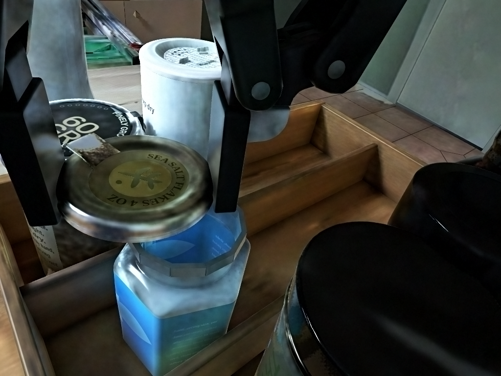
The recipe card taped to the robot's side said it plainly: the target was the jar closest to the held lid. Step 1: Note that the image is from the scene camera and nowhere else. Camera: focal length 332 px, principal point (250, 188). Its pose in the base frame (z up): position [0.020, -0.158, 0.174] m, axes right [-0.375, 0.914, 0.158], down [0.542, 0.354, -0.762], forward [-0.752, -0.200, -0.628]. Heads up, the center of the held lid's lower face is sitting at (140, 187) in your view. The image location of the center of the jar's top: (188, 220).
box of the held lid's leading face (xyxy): [55, 147, 214, 244]
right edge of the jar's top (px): (246, 218)
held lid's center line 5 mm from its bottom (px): (139, 175)
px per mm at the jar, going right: 2.8
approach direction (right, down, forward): [-0.16, 0.76, 0.63]
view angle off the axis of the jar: 44°
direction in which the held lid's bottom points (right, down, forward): [-0.16, 0.77, 0.62]
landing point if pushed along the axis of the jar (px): (142, 215)
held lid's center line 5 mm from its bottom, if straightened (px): (139, 175)
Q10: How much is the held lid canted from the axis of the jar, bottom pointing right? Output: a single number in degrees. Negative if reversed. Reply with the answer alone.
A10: -1
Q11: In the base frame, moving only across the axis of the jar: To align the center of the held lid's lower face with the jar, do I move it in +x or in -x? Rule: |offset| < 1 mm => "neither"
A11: -x
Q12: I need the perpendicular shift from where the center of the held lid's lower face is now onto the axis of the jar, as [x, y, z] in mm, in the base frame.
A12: [-6.4, 15.0, 0.0]
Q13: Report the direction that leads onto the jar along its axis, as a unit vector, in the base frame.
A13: [0.00, 0.00, -1.00]
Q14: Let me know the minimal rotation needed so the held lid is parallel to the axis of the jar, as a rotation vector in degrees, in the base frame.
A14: [0, 1, 0]
